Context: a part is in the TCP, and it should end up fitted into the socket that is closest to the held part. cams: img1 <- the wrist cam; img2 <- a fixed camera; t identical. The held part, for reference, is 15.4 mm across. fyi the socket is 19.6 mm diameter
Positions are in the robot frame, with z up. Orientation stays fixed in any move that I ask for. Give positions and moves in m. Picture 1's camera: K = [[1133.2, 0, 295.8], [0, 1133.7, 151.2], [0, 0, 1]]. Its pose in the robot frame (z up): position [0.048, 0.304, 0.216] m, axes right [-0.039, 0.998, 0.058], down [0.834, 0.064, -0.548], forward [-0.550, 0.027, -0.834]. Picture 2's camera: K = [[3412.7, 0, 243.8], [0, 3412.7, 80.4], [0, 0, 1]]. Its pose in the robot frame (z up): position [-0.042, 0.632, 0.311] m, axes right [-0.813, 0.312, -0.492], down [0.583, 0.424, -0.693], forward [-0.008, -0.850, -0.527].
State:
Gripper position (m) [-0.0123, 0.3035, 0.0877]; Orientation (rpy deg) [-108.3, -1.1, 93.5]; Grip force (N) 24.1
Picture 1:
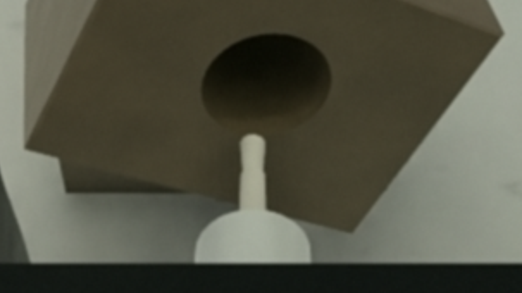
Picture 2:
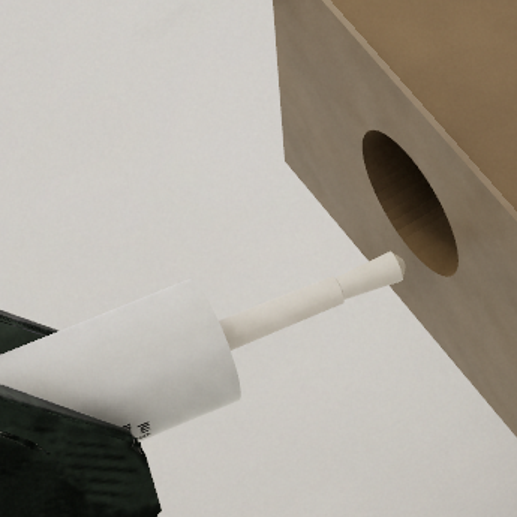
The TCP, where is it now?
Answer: [-0.0123, 0.3035, 0.0877]

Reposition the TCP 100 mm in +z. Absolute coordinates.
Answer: [-0.0123, 0.3035, 0.1877]

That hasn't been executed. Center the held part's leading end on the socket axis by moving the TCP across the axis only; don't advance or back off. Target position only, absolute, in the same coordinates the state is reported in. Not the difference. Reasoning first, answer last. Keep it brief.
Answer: Now at [-0.0123, 0.3035, 0.0877]
Move by [-0.0025, 0.0021, 0.0082]
x: -0.0123 - 0.0025 = -0.0148
y: 0.3035 + 0.0021 = 0.3056
z: 0.0877 + 0.0082 = 0.0959
=> [-0.0148, 0.3056, 0.0959]

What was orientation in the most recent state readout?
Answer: [-108.3, -1.1, 93.5]
